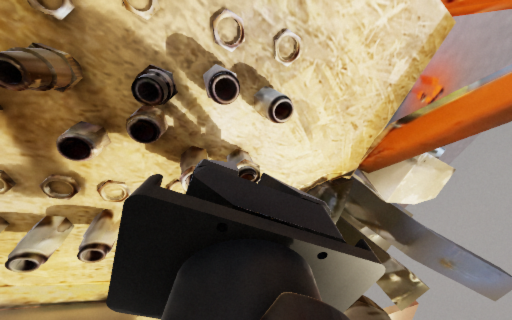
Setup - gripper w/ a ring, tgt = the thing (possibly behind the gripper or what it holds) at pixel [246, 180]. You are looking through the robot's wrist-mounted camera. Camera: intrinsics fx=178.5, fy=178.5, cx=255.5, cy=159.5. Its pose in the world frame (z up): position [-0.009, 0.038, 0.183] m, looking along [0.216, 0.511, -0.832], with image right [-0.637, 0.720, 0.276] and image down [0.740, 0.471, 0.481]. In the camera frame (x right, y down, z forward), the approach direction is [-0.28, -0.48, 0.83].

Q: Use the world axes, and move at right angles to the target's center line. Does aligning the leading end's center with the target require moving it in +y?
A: Yes

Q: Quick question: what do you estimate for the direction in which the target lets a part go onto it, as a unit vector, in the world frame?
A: [0.00, 0.00, -1.00]

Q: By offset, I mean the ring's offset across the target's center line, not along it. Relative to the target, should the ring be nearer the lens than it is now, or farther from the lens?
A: Farther

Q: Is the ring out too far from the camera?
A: No

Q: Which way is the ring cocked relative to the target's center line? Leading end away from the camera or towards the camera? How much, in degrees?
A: Away, 6.4 degrees

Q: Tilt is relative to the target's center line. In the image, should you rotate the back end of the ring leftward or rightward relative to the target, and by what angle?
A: Rightward, 14.0°

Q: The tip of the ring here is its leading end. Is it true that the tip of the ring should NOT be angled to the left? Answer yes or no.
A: no

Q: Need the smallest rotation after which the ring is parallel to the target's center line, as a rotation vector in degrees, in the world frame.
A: [-13, -9, 0]
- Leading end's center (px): [246, 172]
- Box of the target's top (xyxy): [235, 171, 256, 189]
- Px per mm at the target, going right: 1.0
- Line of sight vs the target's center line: 38.3 degrees
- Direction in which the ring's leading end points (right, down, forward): [-0.01, -0.47, 0.88]
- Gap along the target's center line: 4 mm
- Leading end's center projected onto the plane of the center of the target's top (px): [245, 170]
